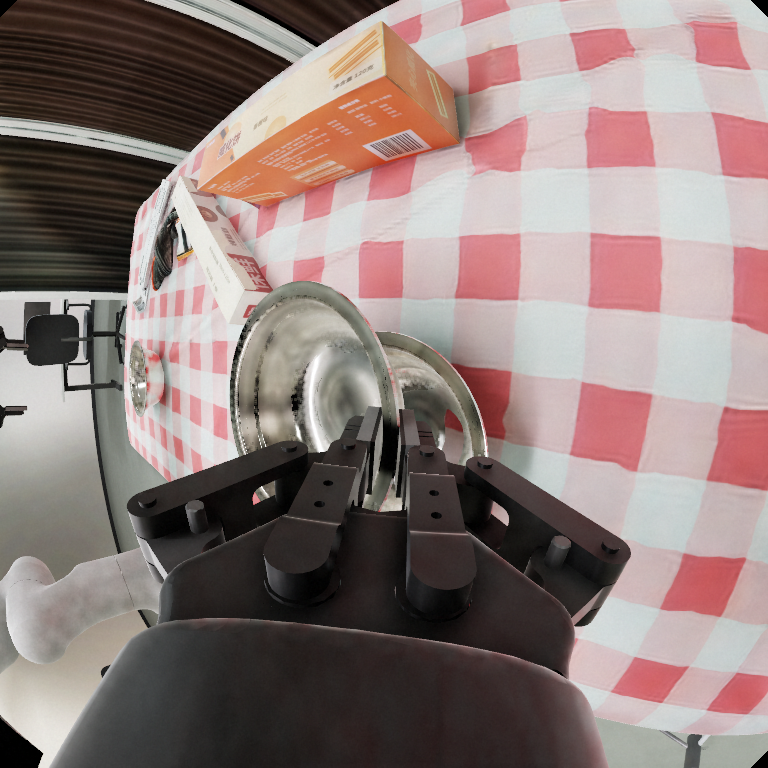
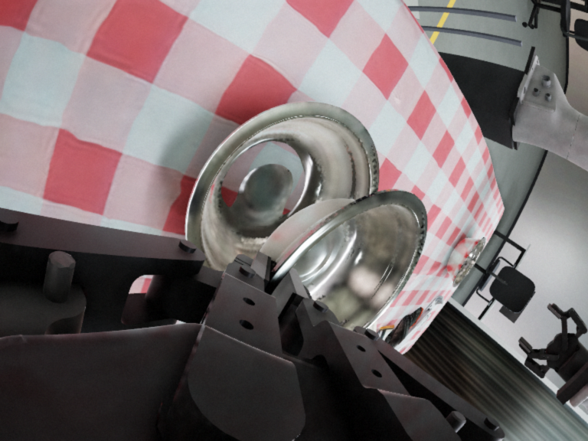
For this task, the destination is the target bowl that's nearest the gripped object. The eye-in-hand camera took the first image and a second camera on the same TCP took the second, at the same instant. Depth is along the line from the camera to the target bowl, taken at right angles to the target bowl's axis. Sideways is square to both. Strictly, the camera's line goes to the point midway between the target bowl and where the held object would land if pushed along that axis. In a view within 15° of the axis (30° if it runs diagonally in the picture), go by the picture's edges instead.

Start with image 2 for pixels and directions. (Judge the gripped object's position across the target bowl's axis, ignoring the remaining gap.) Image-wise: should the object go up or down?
Up
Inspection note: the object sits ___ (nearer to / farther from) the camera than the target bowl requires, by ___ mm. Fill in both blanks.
Farther from, 25.3 mm
